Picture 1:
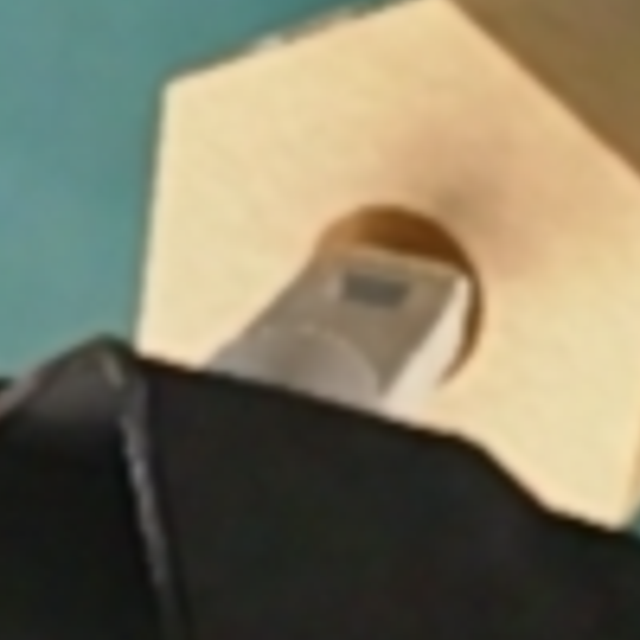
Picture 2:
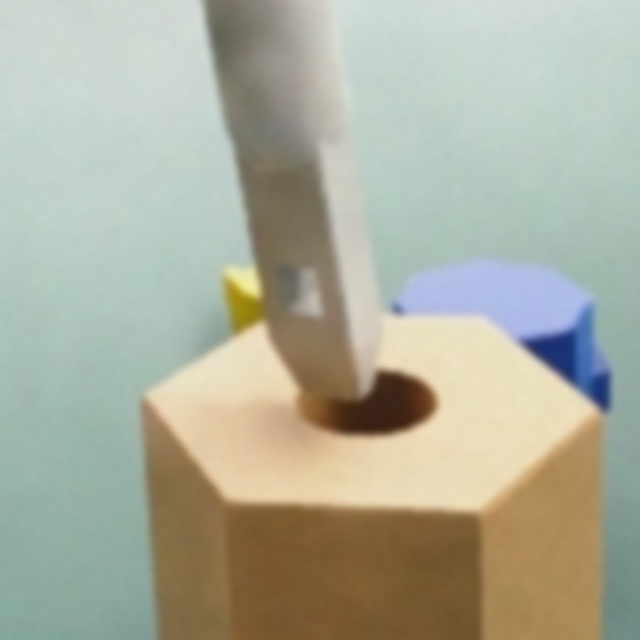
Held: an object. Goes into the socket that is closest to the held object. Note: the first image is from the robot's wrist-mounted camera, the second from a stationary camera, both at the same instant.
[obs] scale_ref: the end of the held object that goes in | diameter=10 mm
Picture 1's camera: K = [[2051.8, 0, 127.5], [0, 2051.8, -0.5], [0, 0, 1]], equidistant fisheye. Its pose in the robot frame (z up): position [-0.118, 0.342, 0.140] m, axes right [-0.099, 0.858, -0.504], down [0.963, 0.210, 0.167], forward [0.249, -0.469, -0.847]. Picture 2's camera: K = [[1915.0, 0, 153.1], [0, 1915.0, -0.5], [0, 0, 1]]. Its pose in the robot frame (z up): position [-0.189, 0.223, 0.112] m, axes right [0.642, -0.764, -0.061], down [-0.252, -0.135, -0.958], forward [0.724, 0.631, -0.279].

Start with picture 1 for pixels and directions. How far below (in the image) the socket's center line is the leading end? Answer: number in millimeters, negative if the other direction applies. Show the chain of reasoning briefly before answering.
Leading end at [408, 274], socket at [391, 300]
Gap along the axis ≈ 1.4 mm
Pushed straight in, it lands at [417, 267]
Its miss has a component of 36.7 px up in the image
Scale that way ≈ 16.4 px/mm
Offset = 36.7 / 16.4 = 2.2 mm
So: -2.2
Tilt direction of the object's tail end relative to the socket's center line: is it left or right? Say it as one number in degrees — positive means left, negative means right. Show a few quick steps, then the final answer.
Leading end at [408, 274]
10 mm back along its center line: [361, 333]
If it were straight, that would be at [334, 328]
The difference has a component of 26.4 px right
At about 17.65 px/mm, that's 26.4 / 17.65 = 1.5 mm
Its tail end leans asin(1.5 / 10) = 9° that way, so its leading end points left
So: -9
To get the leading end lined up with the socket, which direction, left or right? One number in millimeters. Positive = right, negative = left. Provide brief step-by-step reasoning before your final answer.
Leading end at [408, 274], socket at [391, 300]
Gap along the axis ≈ 1.4 mm
Pushed straight in, it lands at [417, 267]
Its miss has a component of 24.7 px right
Scale that way ≈ 16.18 px/mm
Offset = 24.7 / 16.18 = 1.5 mm
So: -1.5
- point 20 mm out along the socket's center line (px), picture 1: [232, 417]
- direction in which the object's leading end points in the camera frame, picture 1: [0.37, -0.19, 0.91]
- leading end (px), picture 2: [336, 393]
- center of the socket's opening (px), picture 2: [366, 401]
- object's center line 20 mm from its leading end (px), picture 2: [294, 158]
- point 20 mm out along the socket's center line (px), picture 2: [358, 171]
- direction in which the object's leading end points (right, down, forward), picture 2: [0.18, 0.97, 0.19]
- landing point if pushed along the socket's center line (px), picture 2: [336, 408]
